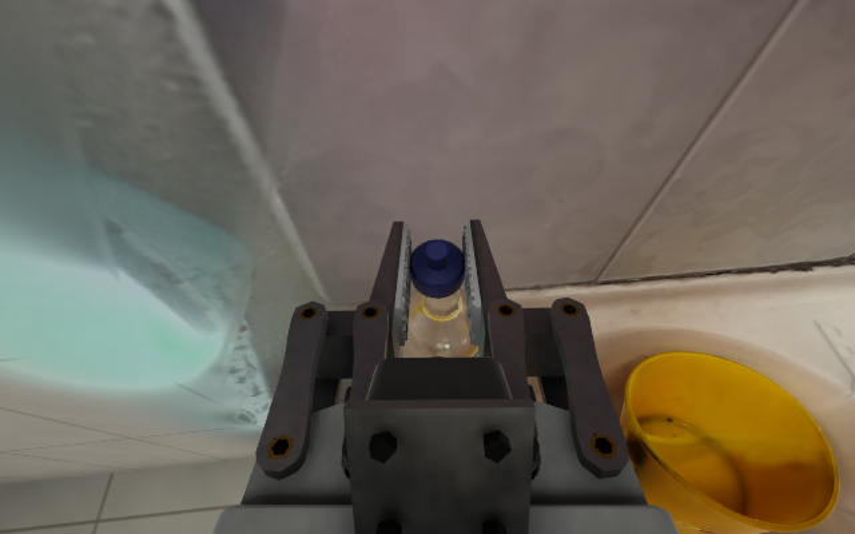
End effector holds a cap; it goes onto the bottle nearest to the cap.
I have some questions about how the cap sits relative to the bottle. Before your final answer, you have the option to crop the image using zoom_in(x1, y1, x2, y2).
zoom_in(360, 220, 500, 360)
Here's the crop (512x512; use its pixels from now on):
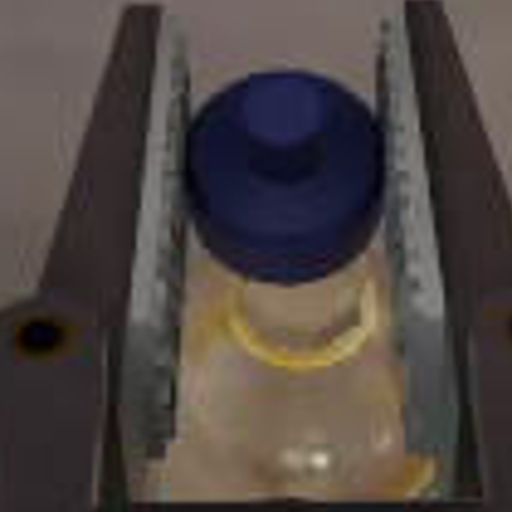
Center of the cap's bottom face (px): [285, 194]
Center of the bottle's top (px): [301, 270]
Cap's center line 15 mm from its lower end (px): [283, 138]
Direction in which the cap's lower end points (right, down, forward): [0.04, 0.45, 0.89]
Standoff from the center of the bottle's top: 26 mm
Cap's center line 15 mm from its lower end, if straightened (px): [285, 127]
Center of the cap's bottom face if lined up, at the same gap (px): [303, 173]
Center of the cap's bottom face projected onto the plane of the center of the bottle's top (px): [285, 289]
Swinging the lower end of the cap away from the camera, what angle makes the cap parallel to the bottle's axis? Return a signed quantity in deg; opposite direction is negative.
-6
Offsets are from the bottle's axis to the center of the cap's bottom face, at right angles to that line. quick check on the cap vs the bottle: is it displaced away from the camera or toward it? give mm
toward the camera, 3 mm
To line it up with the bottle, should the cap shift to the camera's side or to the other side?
the other side
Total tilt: 6°
